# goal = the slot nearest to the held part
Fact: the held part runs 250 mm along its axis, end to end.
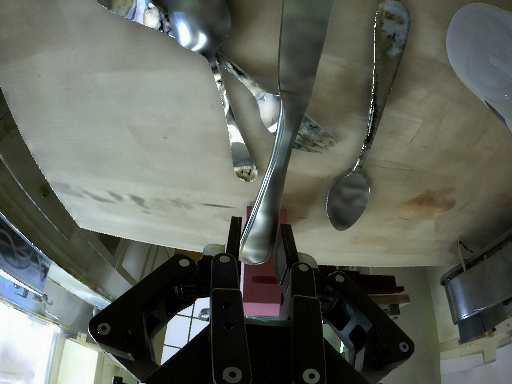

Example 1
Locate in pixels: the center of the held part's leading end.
(251, 263)
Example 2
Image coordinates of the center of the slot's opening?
(267, 279)
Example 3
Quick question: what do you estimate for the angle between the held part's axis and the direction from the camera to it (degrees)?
34 degrees
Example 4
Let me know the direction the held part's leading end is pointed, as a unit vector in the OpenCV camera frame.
[-0.16, 0.76, 0.63]
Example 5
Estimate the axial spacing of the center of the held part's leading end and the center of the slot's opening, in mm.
22 mm
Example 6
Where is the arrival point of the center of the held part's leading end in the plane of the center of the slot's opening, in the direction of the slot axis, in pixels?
(248, 273)
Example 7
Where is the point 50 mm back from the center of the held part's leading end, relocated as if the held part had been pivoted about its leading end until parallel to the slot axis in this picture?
(259, 228)
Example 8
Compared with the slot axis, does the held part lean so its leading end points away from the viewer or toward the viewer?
Toward
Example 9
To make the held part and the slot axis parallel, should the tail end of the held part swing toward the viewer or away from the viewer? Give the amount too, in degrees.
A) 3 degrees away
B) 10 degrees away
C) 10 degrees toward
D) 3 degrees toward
C
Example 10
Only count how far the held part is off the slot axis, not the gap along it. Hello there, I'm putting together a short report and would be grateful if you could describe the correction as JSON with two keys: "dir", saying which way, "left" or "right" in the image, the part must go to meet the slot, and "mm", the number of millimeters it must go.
{"dir": "right", "mm": 16}
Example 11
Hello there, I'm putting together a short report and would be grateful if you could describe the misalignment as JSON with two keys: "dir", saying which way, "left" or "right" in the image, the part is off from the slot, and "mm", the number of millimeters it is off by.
{"dir": "left", "mm": 16}
